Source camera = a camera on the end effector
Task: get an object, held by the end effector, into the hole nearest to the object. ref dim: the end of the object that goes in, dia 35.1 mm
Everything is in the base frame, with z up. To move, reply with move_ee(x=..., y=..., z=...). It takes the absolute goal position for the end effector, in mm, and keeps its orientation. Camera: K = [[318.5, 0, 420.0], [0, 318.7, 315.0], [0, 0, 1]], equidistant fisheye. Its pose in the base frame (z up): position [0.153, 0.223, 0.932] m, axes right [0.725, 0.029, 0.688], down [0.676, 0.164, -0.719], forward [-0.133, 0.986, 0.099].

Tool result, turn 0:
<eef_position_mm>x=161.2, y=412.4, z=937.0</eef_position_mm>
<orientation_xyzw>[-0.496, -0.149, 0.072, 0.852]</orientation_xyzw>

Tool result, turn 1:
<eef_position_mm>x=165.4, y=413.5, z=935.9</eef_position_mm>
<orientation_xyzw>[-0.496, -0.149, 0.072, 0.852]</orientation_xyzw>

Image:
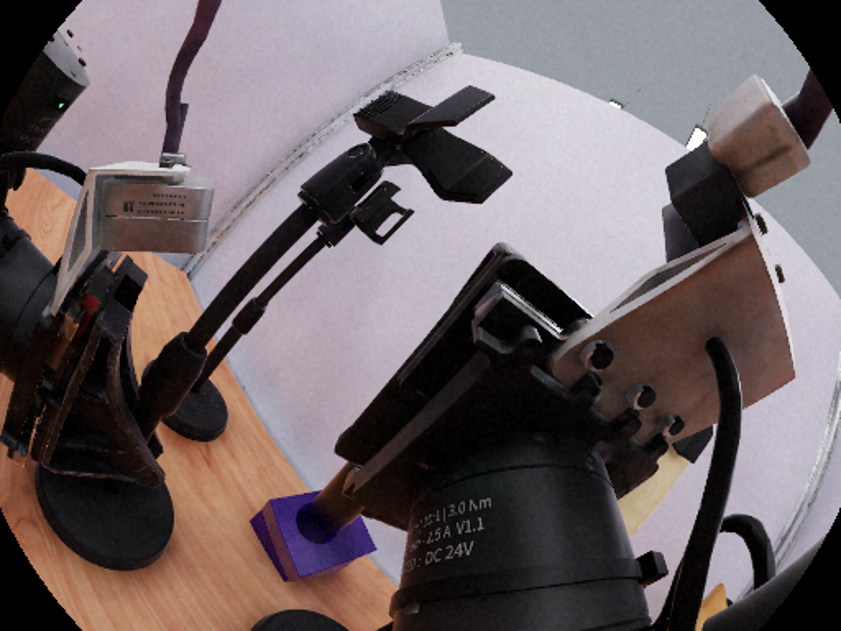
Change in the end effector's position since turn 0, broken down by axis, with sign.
x=4.2, y=1.1, z=-1.1
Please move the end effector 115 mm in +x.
move_ee(x=280.4, y=413.5, z=935.9)
